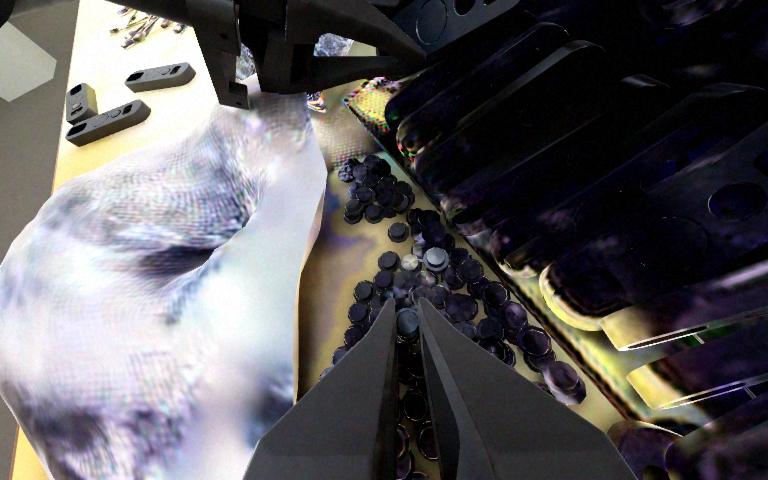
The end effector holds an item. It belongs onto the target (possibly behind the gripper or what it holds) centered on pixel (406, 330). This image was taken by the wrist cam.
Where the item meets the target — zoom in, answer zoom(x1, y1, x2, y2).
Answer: zoom(350, 270, 450, 370)
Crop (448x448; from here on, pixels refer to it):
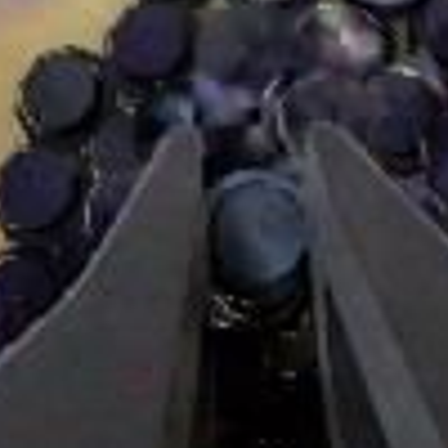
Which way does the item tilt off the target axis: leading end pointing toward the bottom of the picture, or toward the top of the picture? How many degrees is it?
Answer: up, 4°
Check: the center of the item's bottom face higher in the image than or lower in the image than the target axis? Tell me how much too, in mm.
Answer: higher, 3 mm
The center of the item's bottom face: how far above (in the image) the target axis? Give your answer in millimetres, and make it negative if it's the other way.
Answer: 3
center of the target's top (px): (255, 271)
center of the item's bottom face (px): (256, 236)
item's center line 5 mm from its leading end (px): (258, 232)
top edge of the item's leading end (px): (254, 169)
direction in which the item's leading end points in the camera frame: [0.05, 0.38, 0.92]
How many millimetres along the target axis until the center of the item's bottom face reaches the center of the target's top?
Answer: Unclear when looking along the axis: about 1 to 15 mm. A side view would settle it.
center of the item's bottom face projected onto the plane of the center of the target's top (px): (263, 245)
